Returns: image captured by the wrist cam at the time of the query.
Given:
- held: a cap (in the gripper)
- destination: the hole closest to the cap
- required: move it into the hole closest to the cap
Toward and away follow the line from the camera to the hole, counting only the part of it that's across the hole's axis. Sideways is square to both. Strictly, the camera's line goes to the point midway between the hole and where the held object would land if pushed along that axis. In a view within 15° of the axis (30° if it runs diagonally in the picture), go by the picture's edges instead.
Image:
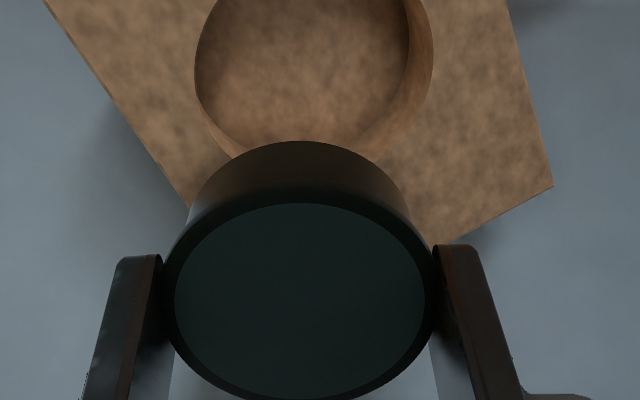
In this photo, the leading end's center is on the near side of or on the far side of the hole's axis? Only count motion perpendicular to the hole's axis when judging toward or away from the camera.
Far side

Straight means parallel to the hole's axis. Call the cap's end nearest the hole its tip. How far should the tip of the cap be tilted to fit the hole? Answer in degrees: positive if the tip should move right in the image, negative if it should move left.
-12°

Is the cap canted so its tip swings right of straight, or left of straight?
Right

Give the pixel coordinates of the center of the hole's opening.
(319, 75)

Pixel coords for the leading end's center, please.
(300, 243)

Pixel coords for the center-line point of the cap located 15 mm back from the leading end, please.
(300, 291)

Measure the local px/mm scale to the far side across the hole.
5.2

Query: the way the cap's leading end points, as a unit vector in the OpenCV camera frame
[-0.03, -0.50, 0.87]

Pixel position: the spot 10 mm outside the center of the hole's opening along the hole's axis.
(334, 93)

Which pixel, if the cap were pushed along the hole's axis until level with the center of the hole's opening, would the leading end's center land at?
(292, 224)

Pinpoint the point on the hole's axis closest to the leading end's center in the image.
(329, 87)
